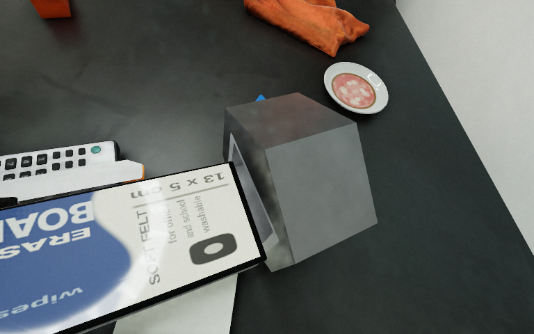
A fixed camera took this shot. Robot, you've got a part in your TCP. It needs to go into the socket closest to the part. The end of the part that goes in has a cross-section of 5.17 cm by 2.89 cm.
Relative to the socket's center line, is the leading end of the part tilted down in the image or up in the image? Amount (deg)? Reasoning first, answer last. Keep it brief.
Leading end at (244, 214)
50 mm back along its center line: (141, 245)
If it were straight, that would be at (144, 252)
The difference has a component of 8.1 px up in the image
At about 2.22 px/mm, that's 8.1 / 2.22 = 3.6 mm
Its back end leans asin(3.6 / 50) = 4° that way, so its leading end points down in the image
Final answer: Down, 4°
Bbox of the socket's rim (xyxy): [230, 142, 273, 243]
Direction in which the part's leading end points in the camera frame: [0.91, -0.21, 0.37]
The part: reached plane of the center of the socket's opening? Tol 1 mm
No
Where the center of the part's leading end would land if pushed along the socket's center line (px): (259, 208)
